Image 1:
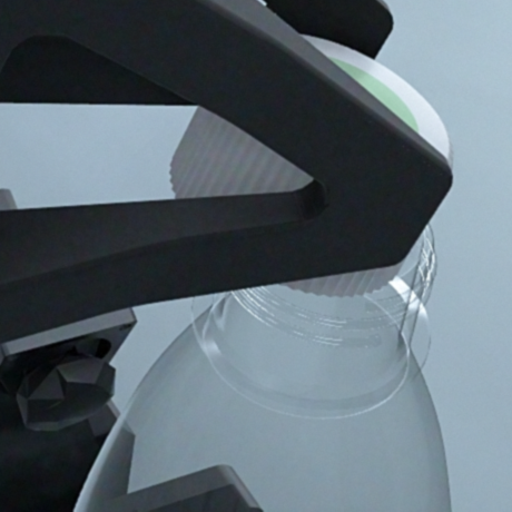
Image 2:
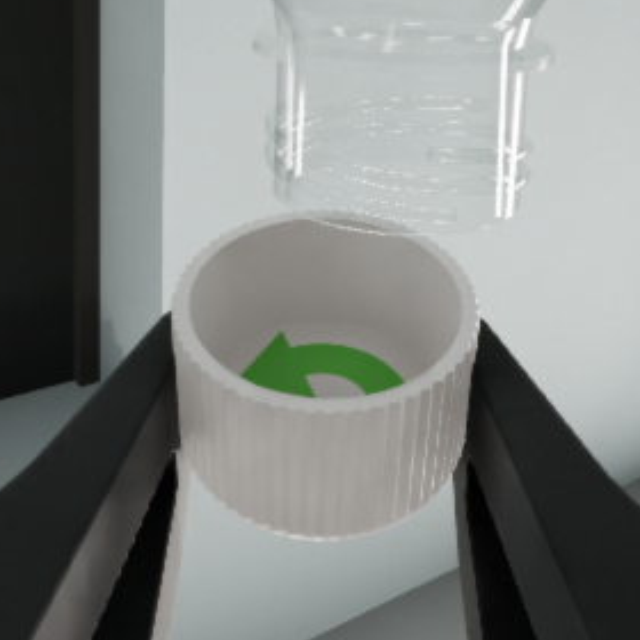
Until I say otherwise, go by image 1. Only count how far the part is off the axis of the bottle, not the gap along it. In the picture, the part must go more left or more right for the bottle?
More right
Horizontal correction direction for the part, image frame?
right
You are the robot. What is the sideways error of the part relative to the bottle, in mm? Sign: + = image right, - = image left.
-5.9 mm
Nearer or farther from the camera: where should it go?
farther
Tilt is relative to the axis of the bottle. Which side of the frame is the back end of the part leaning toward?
Right
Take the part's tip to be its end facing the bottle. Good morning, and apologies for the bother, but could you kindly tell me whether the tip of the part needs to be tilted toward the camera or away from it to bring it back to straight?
Away
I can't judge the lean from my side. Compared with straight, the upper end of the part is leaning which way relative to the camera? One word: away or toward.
away
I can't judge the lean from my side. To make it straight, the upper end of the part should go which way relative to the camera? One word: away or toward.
toward
